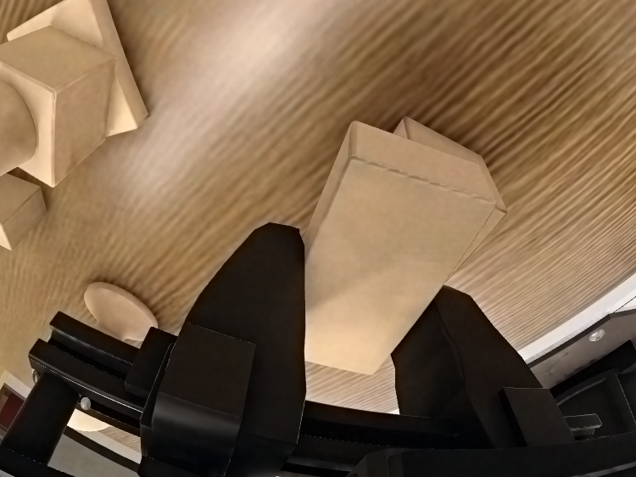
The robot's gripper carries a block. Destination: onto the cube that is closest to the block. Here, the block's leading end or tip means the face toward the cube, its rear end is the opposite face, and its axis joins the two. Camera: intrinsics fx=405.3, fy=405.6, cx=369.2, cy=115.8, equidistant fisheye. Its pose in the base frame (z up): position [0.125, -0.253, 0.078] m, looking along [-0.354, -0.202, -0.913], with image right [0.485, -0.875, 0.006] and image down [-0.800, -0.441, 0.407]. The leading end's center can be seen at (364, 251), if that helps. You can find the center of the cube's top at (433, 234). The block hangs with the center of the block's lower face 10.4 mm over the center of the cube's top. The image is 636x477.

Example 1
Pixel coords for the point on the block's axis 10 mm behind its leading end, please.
(364, 282)
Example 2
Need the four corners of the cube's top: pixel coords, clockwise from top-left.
(417, 167), (511, 212), (444, 286), (355, 253)
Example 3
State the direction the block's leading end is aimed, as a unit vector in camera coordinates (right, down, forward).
[-0.02, -0.40, 0.92]
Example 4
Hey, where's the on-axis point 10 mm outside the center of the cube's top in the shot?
(438, 261)
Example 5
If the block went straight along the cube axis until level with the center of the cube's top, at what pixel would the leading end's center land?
(364, 223)
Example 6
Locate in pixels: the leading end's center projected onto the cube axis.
(438, 262)
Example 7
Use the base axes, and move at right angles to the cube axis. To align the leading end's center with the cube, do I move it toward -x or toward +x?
+x
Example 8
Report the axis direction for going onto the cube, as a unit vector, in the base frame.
[0.00, 0.00, -1.00]
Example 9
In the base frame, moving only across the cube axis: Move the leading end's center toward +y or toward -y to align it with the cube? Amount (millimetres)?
17.6 mm -y
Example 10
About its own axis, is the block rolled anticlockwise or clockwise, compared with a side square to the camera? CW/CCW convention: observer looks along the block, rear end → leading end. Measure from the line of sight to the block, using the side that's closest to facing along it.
Clockwise
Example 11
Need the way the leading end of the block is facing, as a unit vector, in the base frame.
[-0.02, 0.00, -1.00]
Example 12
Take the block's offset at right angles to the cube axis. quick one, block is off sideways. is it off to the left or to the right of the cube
to the left
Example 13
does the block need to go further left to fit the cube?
no
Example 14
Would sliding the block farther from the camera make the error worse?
No
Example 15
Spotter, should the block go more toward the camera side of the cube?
No
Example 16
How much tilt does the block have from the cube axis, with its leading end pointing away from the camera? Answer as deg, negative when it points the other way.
1
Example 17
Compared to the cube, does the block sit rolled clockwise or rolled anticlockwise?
Anticlockwise
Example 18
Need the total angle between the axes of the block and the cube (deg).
1
